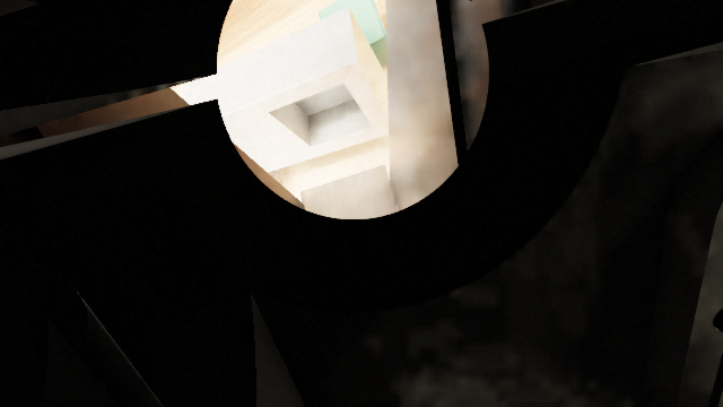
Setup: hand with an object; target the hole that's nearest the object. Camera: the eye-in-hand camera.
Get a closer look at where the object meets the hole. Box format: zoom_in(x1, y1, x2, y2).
zoom_in(210, 0, 470, 260)
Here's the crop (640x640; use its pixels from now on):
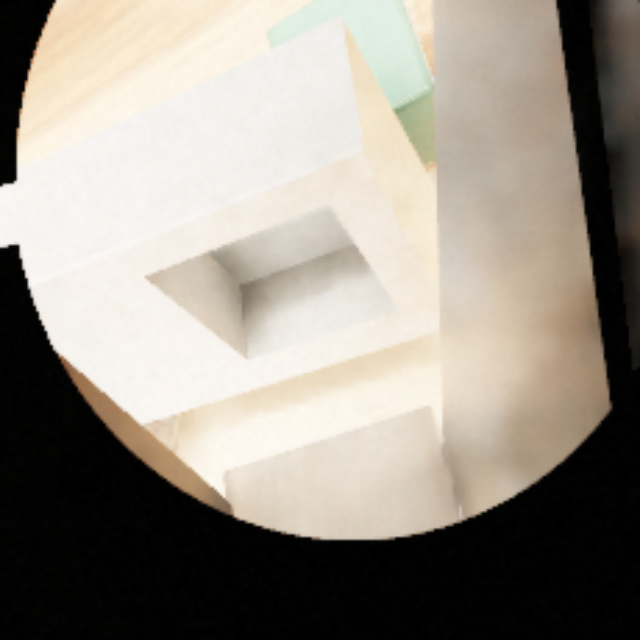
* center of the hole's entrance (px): (281,295)
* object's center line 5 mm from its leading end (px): (361,503)
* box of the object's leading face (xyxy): [219, 399, 465, 527]
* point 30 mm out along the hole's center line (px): (300,456)
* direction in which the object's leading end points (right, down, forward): [-0.20, -0.91, 0.37]
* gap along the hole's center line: 36 mm
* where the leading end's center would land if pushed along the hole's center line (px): (326,269)
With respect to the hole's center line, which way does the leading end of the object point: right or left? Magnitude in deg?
3 deg left
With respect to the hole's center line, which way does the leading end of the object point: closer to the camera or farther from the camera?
farther
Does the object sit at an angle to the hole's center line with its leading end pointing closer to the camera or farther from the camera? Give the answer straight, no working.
farther
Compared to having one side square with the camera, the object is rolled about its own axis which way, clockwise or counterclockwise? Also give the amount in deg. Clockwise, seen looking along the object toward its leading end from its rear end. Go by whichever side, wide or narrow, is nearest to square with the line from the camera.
13 deg counterclockwise
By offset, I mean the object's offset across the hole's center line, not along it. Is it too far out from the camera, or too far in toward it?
Too far in toward the camera, 6 mm.
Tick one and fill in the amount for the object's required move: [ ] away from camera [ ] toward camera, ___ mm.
Away from camera, 6 mm
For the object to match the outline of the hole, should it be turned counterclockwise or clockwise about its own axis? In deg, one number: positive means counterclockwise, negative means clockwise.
5
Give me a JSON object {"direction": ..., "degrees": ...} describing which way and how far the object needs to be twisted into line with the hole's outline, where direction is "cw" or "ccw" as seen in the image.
{"direction": "ccw", "degrees": 5}
